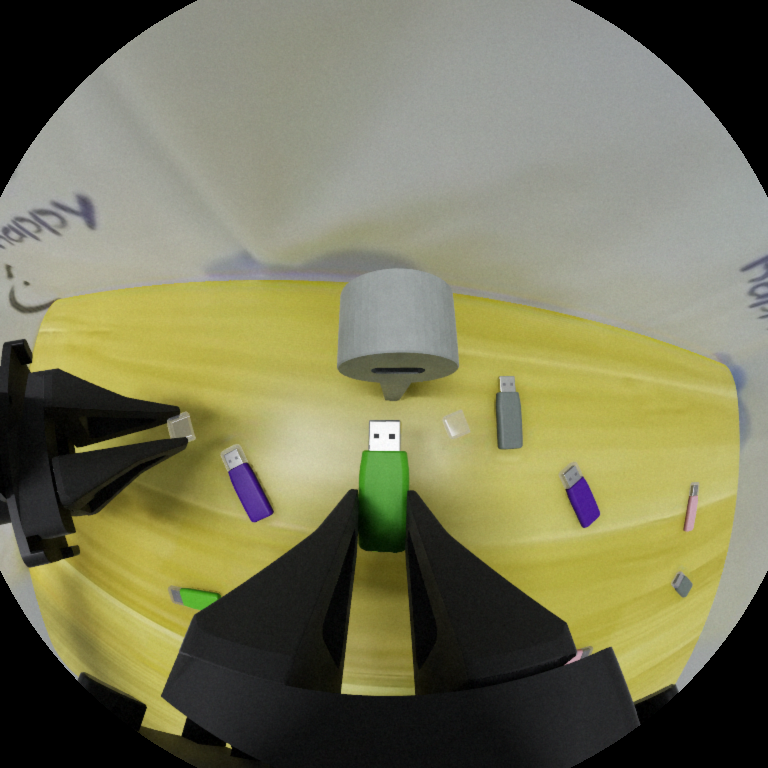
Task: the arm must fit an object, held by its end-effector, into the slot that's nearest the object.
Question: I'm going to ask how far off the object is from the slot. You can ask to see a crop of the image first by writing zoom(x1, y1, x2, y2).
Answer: zoom(210, 250, 530, 570)
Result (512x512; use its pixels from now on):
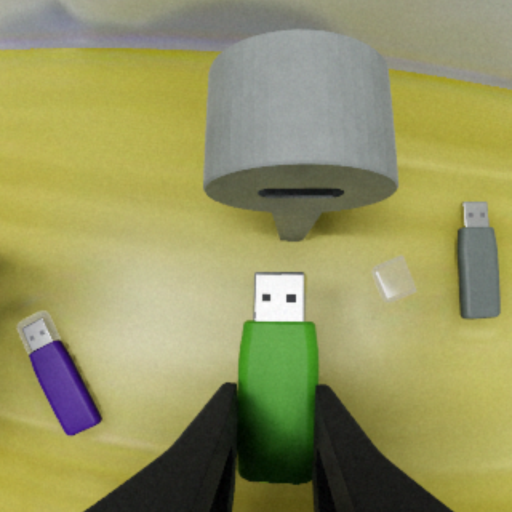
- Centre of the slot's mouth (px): (301, 193)
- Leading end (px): (280, 272)
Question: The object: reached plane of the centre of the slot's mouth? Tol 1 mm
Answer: No
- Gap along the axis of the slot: 19.3 mm
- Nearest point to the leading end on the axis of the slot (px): (302, 272)
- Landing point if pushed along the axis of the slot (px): (280, 193)
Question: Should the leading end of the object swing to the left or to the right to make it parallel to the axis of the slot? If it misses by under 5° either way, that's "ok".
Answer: ok
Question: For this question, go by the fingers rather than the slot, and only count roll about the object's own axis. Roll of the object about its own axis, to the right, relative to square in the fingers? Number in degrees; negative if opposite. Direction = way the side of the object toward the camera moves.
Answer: -9
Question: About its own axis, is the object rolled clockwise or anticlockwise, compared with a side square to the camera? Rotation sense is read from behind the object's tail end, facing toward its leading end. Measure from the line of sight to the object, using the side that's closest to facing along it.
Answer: Anticlockwise
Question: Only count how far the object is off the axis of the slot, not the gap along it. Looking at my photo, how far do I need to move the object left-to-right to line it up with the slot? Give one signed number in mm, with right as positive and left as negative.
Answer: +5.1 mm
